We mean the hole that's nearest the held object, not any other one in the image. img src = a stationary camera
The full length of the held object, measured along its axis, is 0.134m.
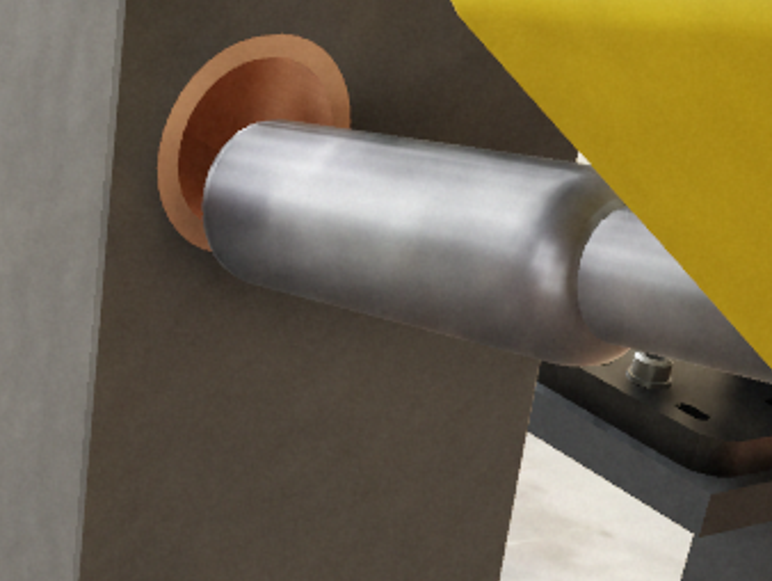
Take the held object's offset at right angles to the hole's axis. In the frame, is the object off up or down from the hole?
down
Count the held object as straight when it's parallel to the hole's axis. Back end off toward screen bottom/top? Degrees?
Toward screen top, 12°
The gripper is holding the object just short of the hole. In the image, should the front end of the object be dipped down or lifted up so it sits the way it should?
up
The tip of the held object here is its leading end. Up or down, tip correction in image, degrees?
Up 12°
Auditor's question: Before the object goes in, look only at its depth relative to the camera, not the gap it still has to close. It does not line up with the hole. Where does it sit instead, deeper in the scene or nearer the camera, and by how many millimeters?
Deeper in the scene, 1.6 mm
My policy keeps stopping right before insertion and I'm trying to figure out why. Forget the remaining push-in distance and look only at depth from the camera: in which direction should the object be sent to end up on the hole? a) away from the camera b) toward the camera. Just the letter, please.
b
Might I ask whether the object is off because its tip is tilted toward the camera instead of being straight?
No
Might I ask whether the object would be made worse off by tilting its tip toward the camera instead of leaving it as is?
No
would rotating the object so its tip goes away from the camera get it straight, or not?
no
